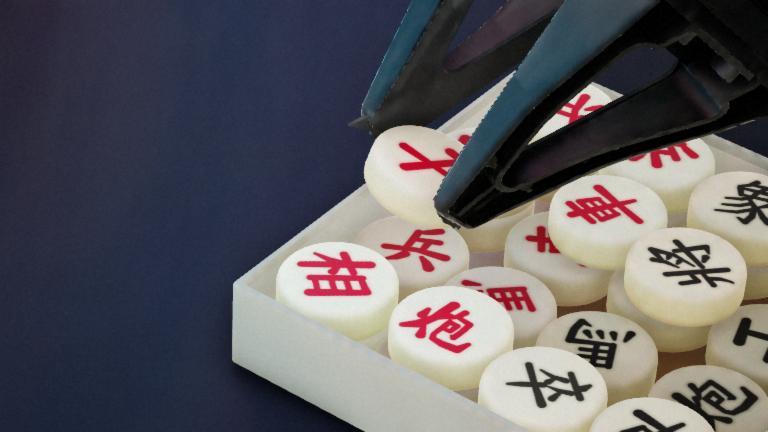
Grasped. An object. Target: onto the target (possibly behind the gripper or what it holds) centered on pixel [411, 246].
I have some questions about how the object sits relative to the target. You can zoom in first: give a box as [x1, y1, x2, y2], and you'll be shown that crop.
[320, 90, 570, 340]
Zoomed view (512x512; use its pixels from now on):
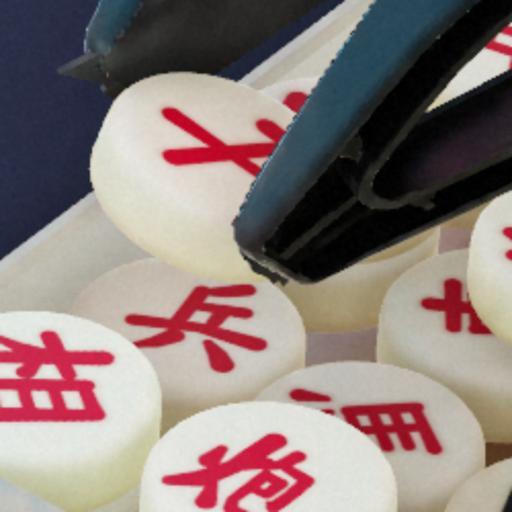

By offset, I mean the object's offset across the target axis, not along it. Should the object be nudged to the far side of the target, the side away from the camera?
Yes

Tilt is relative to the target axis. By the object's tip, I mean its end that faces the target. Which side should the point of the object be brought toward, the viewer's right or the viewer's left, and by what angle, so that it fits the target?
The viewer's right, 16°

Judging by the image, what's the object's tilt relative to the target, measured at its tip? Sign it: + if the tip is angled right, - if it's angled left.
-16°

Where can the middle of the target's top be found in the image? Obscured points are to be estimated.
(186, 320)

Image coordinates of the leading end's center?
(201, 208)

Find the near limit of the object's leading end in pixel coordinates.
(196, 283)

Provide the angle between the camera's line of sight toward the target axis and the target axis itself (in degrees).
53°

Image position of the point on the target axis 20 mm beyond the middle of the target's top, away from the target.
(195, 173)

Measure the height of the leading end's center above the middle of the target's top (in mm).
17 mm

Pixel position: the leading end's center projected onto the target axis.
(194, 194)

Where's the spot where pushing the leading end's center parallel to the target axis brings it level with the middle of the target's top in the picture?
(193, 335)

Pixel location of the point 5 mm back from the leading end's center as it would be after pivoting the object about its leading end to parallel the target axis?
(203, 171)

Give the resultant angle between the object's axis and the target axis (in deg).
16°
